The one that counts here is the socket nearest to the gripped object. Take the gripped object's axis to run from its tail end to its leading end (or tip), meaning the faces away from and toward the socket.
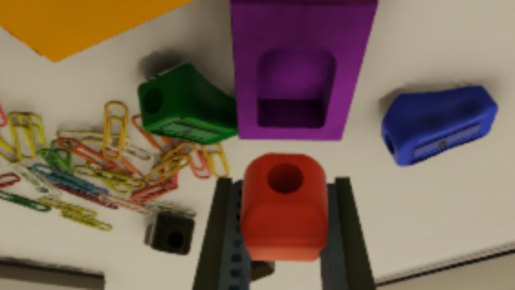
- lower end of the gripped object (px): (284, 195)
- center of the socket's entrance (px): (294, 91)
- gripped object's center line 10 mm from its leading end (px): (283, 230)
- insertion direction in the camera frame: [-0.01, -0.90, 0.44]
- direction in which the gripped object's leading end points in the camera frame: [0.02, -0.84, 0.54]
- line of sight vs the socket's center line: 52.3°
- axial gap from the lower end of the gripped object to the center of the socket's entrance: 33.4 mm
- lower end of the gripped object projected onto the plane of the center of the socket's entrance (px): (283, 87)

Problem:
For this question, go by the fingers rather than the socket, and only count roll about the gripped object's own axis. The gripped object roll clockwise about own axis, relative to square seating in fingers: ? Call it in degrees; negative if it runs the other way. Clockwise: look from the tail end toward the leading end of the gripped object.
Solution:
1.3

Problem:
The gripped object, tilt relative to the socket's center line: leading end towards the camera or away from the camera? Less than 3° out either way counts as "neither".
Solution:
away

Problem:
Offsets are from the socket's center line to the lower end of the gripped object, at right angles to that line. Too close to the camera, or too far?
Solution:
Too close.

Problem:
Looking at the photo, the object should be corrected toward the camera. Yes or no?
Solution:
No
